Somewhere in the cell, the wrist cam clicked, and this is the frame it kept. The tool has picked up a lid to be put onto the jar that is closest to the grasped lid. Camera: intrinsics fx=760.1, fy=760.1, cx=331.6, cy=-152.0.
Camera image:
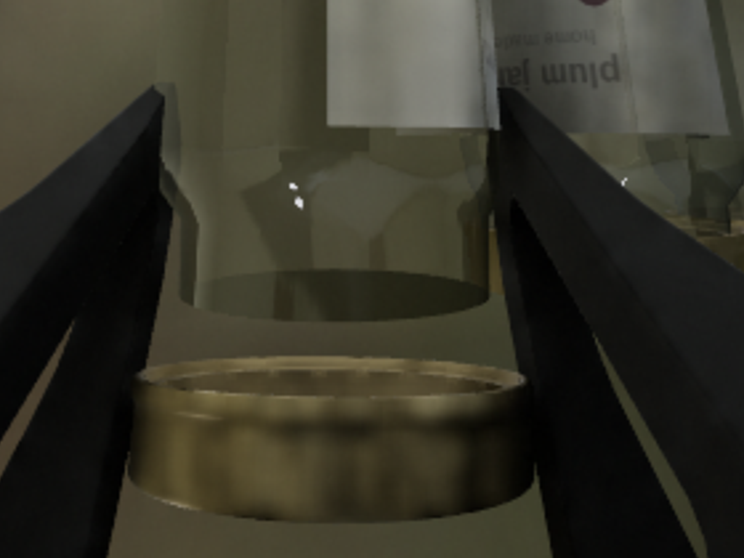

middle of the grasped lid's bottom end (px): (331, 372)
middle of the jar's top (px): (334, 291)
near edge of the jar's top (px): (334, 323)
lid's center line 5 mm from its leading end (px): (331, 423)
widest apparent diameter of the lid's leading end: 401 px
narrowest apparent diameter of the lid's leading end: 42 px
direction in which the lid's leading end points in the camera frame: [0.01, -0.87, 0.50]
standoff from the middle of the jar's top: 8 mm
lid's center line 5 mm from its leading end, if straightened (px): (331, 421)
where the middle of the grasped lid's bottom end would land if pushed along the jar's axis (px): (332, 299)
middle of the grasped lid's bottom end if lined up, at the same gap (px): (334, 359)
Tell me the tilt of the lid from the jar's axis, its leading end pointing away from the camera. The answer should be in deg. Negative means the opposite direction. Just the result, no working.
8
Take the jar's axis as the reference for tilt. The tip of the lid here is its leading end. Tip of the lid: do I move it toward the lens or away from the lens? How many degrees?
Toward the lens, 8°
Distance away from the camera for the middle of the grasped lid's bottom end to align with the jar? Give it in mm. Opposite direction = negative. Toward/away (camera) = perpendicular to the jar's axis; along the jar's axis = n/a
6
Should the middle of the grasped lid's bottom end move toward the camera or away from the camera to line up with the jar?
away
